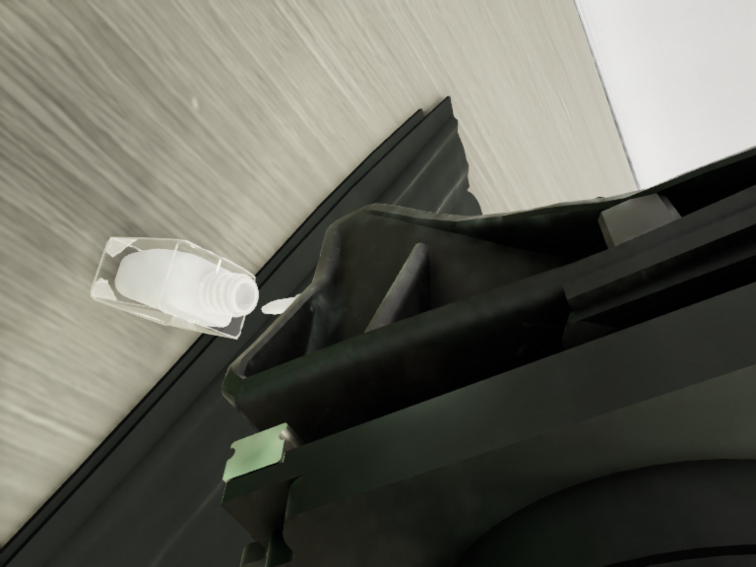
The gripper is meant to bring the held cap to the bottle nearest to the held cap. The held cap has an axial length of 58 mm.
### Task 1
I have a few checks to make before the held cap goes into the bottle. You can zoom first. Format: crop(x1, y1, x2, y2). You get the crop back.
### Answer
crop(220, 270, 320, 370)
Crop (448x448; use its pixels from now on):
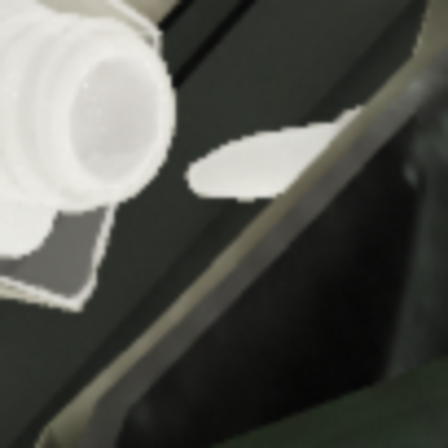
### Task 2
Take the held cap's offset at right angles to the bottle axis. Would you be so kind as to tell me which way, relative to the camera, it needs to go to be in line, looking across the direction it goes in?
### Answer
Toward the camera
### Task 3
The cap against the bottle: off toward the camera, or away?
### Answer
away
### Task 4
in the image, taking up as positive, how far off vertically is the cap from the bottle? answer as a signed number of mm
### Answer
-3 mm
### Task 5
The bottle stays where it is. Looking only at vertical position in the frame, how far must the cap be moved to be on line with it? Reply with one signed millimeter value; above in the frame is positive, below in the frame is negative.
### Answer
+3 mm
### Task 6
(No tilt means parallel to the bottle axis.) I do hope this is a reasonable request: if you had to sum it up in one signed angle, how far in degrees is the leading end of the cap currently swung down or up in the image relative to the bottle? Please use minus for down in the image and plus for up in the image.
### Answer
-15°
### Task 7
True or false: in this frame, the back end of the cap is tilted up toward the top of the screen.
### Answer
True
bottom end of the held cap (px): (200, 178)
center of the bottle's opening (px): (117, 118)
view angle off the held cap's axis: 50°
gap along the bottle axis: 4 mm
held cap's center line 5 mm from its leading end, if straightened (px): (263, 187)
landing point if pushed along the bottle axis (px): (148, 171)
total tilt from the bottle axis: 15°
